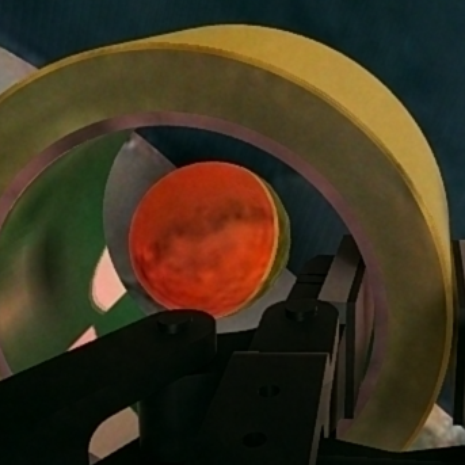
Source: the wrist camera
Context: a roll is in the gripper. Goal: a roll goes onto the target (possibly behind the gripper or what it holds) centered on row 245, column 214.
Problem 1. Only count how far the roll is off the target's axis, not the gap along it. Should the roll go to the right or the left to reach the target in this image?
The left
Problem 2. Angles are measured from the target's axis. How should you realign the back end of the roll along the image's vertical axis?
Tilt it up
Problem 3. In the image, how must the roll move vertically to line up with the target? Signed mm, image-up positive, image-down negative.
-5.9 mm
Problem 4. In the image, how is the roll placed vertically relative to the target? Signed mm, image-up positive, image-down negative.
+5.9 mm
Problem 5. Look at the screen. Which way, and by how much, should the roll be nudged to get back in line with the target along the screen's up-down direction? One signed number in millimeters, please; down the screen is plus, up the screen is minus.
+5.9 mm
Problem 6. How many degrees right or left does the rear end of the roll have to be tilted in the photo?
19° right.
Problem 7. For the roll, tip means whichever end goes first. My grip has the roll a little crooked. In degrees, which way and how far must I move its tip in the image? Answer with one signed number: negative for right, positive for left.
19°
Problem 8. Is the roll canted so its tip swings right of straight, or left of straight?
Right
